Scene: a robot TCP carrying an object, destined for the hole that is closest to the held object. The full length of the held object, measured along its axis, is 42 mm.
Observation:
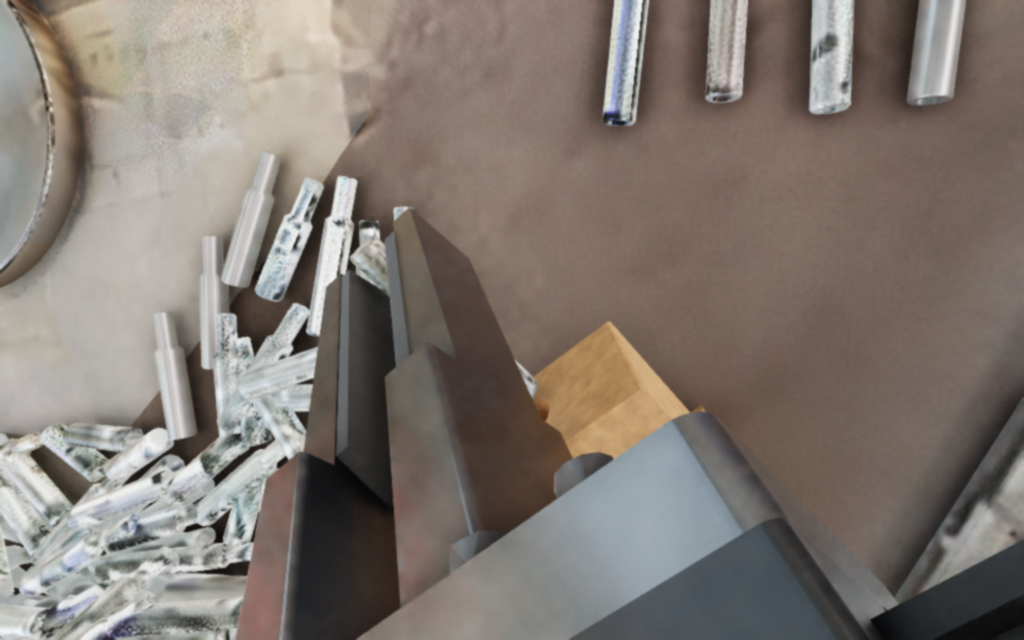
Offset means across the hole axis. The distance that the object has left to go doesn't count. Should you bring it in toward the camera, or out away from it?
In toward the camera
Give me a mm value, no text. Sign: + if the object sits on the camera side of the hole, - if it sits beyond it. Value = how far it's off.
-5.5
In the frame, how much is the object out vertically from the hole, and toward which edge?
2.1 mm, toward the top edge
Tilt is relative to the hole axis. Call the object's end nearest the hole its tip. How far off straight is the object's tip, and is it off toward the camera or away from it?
6°, toward the camera
